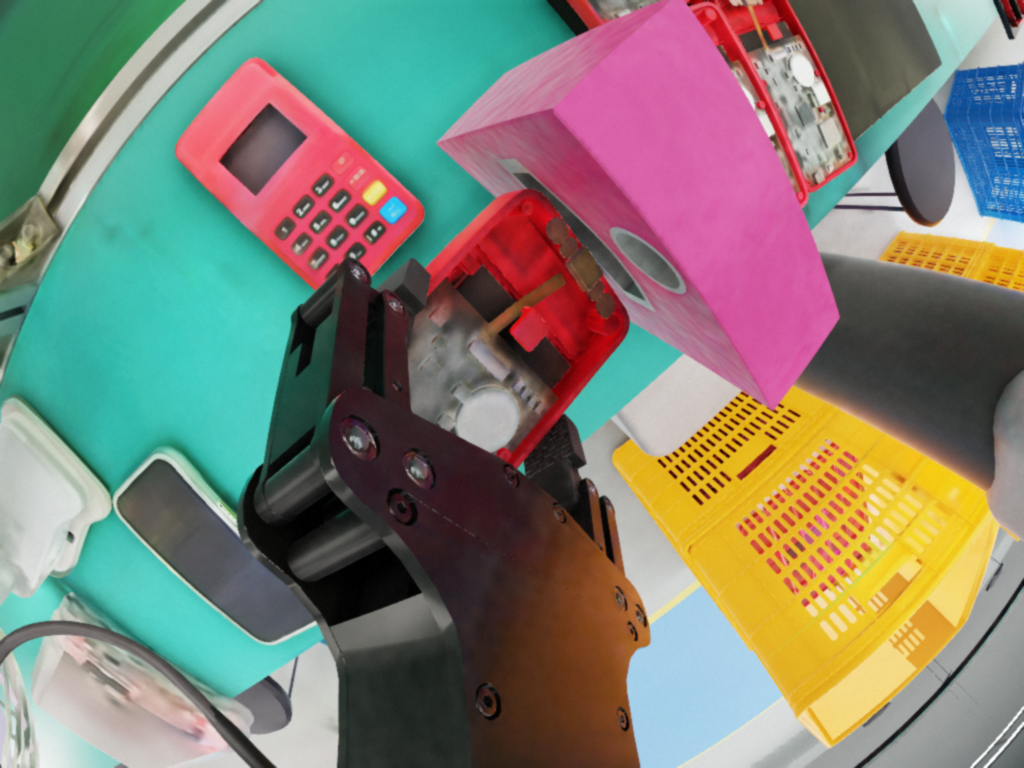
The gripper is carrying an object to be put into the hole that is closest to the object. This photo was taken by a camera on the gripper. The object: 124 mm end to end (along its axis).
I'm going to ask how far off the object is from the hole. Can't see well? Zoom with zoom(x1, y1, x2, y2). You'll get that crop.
zoom(380, 100, 770, 490)
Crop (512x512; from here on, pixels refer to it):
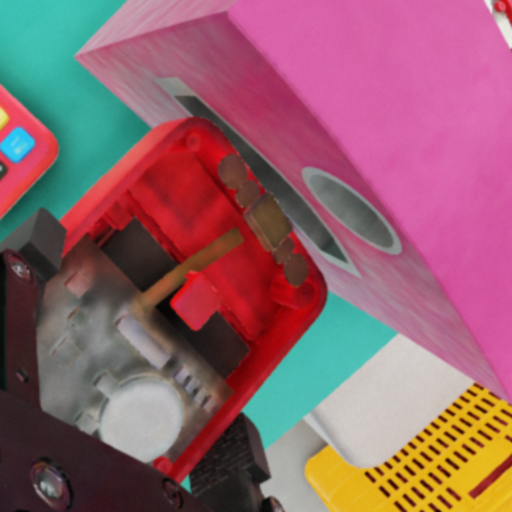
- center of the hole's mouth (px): (273, 184)
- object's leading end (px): (265, 205)
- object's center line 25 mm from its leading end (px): (199, 279)
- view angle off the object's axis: 65 degrees
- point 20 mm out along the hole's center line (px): (222, 244)
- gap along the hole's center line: 6 mm
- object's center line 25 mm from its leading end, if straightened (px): (198, 283)
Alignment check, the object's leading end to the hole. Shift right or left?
left
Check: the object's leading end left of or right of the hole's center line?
right
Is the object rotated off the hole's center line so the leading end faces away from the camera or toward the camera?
away
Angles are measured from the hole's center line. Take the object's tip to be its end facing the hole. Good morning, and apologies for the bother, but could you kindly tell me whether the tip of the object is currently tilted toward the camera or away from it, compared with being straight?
Away
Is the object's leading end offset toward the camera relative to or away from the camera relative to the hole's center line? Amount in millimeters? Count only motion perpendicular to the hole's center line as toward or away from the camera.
4 mm toward
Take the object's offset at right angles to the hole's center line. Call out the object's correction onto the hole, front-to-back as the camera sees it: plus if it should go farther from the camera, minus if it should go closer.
+4 mm
